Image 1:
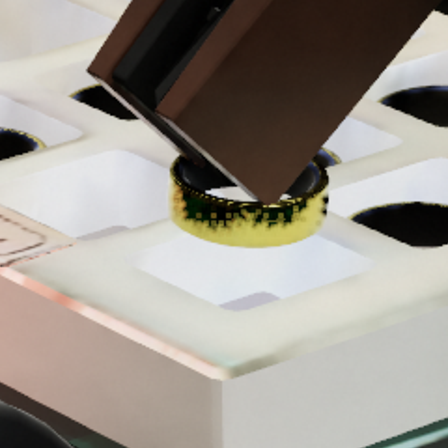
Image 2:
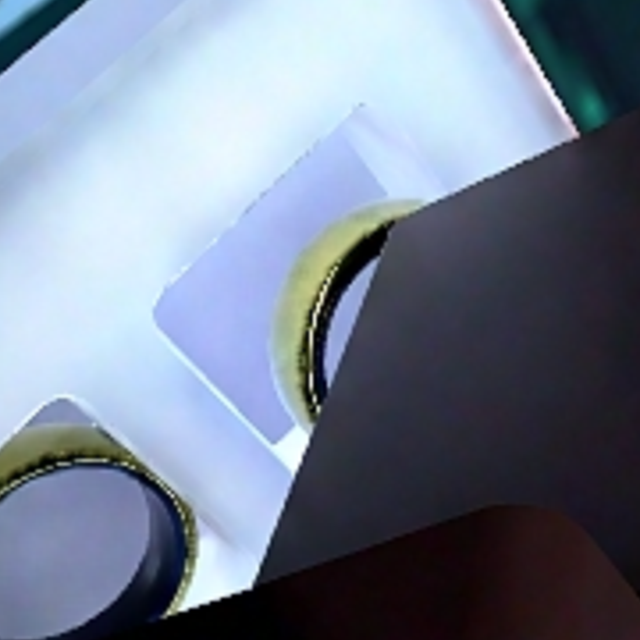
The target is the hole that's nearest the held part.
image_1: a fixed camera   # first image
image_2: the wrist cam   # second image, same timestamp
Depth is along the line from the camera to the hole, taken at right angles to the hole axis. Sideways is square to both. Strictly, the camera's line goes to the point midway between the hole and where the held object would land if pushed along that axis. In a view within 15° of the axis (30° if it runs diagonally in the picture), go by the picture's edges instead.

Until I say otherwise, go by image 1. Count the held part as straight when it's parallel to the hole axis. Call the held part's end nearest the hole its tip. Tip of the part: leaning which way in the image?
Left
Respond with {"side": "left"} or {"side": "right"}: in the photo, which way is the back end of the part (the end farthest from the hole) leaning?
{"side": "right"}
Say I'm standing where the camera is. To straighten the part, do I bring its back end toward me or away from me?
Away
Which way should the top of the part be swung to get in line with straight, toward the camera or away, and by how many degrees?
Away from the camera, 3°
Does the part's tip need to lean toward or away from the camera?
It needs to lean toward the camera.
